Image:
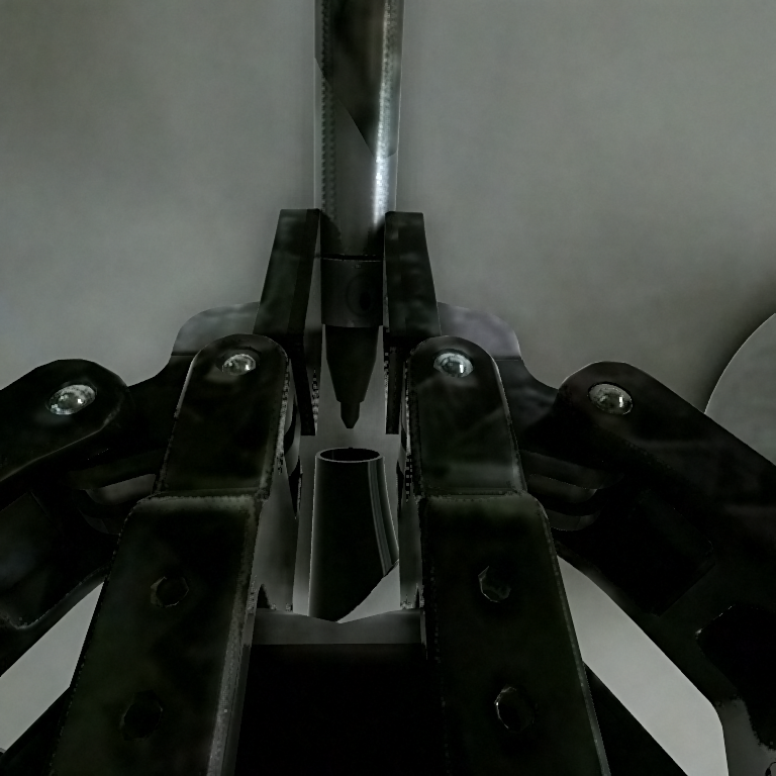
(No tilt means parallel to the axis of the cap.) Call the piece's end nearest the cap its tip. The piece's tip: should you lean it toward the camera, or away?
toward

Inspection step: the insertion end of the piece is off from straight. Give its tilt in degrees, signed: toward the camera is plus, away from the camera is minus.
-13°

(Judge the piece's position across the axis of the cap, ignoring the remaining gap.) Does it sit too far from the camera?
No.
